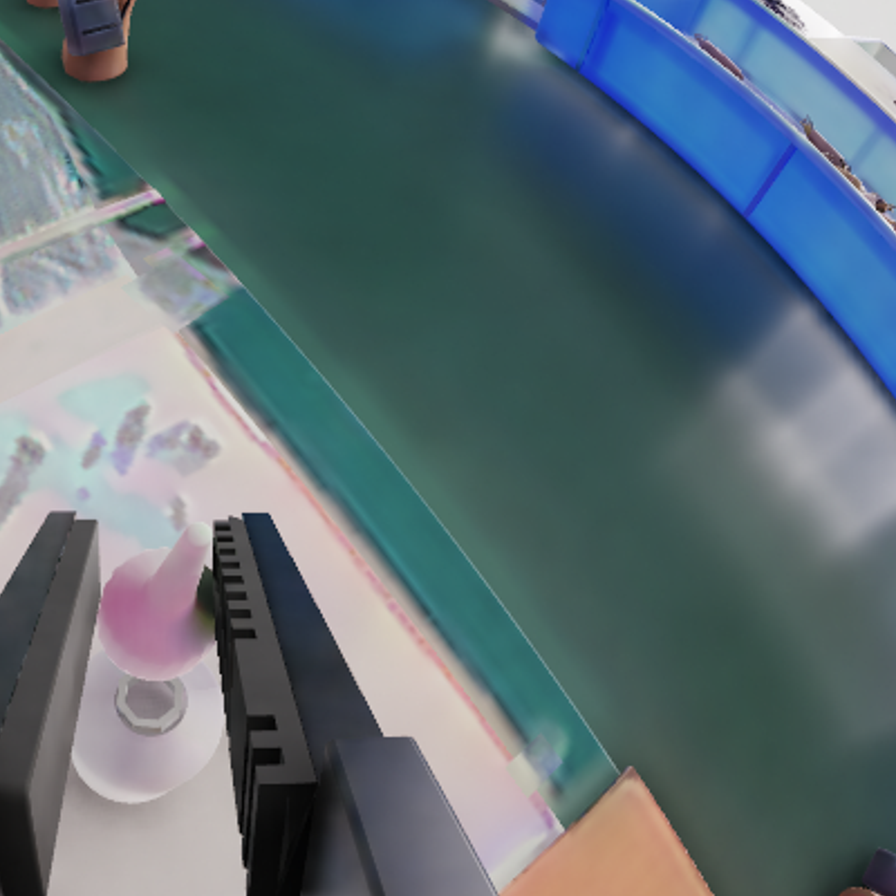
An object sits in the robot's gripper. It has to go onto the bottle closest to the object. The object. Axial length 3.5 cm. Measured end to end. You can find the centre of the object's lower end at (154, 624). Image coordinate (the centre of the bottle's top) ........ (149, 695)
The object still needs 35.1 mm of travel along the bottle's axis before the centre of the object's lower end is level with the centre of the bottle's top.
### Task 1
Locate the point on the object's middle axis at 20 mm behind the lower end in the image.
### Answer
(173, 580)
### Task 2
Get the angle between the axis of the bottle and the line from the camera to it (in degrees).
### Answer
12
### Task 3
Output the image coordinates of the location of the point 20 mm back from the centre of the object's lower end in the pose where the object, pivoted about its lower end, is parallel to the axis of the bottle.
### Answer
(154, 572)
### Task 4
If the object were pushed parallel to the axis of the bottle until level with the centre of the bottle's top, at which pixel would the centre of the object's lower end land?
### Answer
(154, 681)
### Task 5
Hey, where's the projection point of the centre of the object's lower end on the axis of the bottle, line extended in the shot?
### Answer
(148, 642)
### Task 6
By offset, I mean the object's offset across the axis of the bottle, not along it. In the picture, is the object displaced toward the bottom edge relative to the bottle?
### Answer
No
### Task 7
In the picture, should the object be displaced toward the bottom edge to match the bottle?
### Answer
Yes
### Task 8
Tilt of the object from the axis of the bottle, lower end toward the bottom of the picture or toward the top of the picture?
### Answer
Up
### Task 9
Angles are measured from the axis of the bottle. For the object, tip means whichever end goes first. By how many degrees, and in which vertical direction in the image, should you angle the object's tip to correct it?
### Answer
2° down
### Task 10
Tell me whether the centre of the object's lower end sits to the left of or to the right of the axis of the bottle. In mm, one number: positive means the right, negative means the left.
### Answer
0.7
